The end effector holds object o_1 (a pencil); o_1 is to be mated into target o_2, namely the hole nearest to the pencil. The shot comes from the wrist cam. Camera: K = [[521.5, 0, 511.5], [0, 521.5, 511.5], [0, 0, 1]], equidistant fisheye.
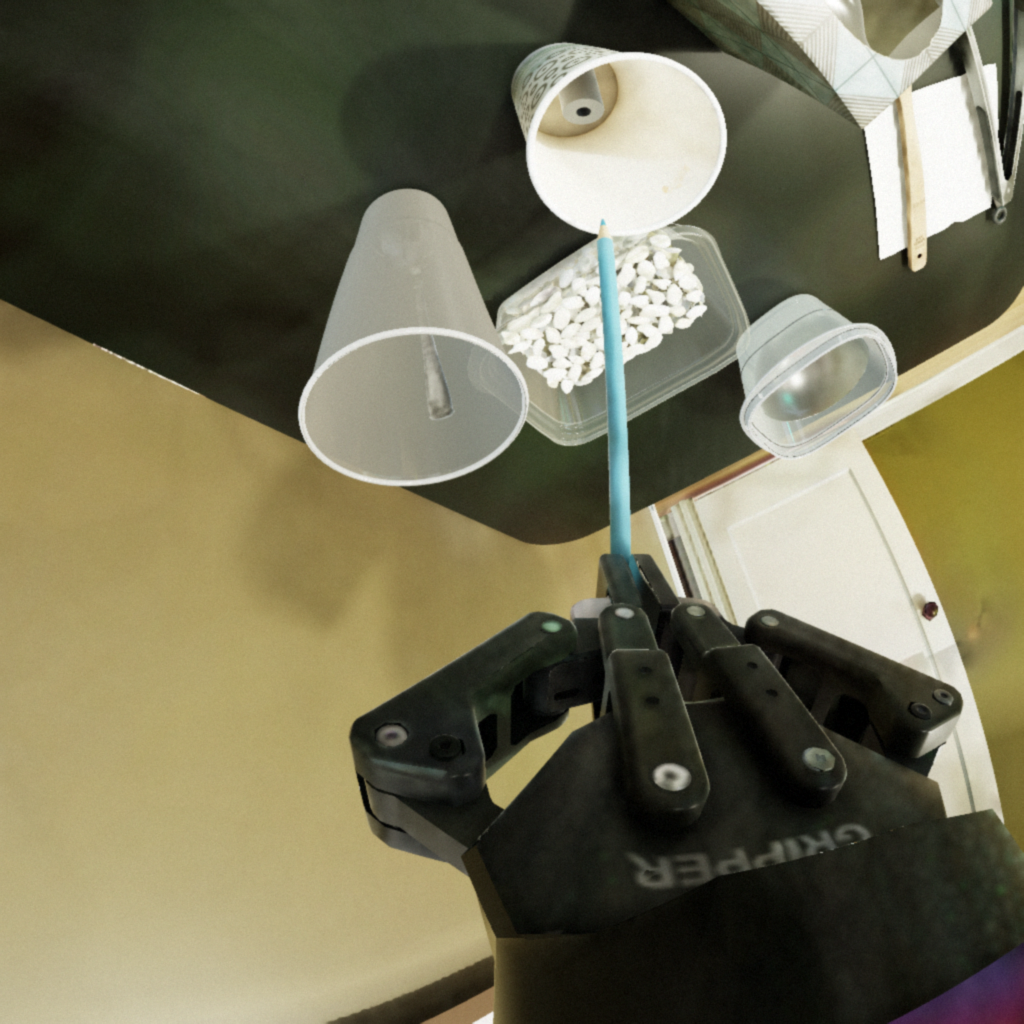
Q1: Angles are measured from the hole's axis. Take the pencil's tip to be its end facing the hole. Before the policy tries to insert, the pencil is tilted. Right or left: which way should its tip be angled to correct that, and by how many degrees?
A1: Left, 3 degrees
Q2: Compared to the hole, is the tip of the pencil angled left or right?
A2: Right.
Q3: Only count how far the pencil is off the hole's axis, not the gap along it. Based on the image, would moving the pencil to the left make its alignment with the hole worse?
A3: Yes
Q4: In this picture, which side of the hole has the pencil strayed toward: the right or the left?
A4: It has strayed toward the left.
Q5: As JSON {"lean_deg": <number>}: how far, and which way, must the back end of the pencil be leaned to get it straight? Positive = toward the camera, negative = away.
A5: {"lean_deg": -13}
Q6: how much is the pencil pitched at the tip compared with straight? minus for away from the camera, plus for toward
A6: -13°
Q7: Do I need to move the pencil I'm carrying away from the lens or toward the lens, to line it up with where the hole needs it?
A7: I need to move it away from the lens.
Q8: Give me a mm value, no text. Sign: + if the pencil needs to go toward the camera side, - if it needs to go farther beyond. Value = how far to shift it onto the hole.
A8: -9.4
